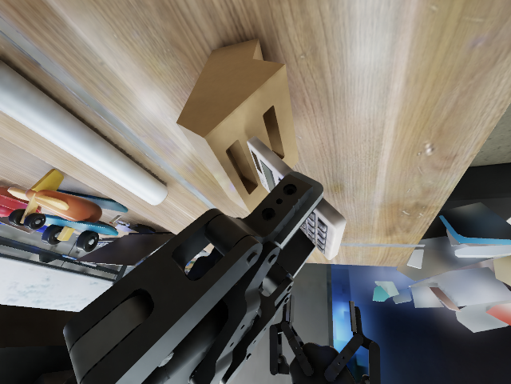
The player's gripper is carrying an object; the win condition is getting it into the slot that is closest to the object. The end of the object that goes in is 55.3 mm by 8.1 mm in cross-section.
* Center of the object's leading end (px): [258, 162]
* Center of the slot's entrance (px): [244, 170]
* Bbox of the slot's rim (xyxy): [225, 138, 258, 195]
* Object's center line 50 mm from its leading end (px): [296, 203]
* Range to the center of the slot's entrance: 17.5 cm
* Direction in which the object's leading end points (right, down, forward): [-0.51, -0.64, 0.58]
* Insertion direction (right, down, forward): [-0.71, -0.46, 0.53]
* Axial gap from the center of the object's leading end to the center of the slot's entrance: 8.5 mm
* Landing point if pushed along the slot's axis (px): [251, 158]
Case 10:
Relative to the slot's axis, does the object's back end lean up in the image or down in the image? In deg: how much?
Down, 15°
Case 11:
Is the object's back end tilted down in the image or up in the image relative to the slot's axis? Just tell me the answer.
Down
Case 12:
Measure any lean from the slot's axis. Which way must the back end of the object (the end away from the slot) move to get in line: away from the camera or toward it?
Away from the camera
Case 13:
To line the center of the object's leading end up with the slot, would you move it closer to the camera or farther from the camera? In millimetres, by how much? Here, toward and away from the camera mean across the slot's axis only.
Closer, 0.5 mm
